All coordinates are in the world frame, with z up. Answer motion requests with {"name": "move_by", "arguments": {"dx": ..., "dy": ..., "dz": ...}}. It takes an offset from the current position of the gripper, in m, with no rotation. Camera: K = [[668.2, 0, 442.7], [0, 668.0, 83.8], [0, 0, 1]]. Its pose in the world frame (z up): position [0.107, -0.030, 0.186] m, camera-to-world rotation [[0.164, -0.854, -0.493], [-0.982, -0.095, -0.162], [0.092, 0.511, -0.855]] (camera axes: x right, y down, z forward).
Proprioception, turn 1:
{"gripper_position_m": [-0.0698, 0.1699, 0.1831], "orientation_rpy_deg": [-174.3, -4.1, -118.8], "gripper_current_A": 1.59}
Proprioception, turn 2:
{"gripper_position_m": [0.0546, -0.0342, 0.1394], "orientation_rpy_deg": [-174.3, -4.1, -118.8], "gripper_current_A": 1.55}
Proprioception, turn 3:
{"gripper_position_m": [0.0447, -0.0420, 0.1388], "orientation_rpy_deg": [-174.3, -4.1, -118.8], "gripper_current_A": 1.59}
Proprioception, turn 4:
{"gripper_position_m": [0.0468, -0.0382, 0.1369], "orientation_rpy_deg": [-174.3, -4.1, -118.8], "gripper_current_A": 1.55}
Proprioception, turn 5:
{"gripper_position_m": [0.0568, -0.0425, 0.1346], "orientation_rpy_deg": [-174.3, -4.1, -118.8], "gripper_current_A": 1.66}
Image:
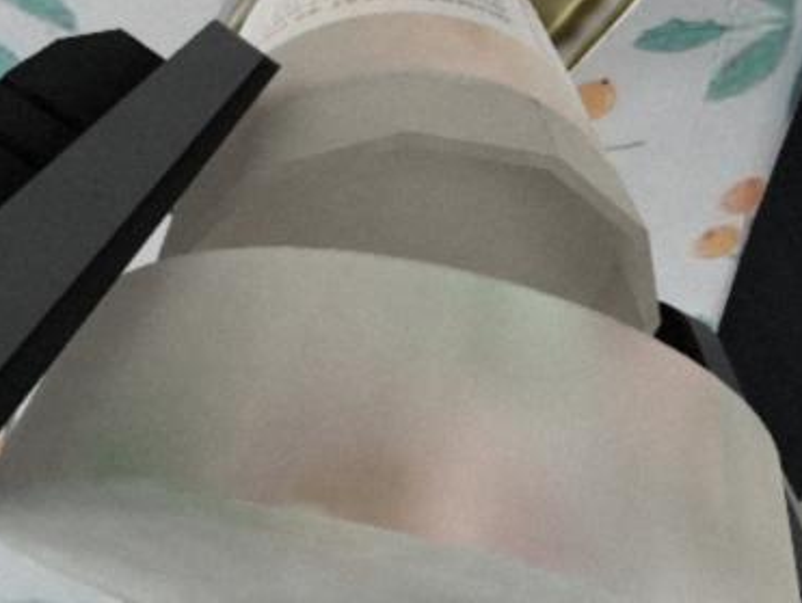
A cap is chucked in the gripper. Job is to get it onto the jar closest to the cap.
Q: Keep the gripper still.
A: {"name": "move_by", "arguments": {"dx": 0.0000, "dy": 0.0000, "dz": 0.0000}}
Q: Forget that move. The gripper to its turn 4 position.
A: {"name": "move_by", "arguments": {"dx": -0.0100, "dy": 0.0043, "dz": 0.0023}}
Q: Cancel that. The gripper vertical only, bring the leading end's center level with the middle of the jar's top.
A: {"name": "move_by", "arguments": {"dx": 0.0000, "dy": 0.0000, "dz": -0.0098}}
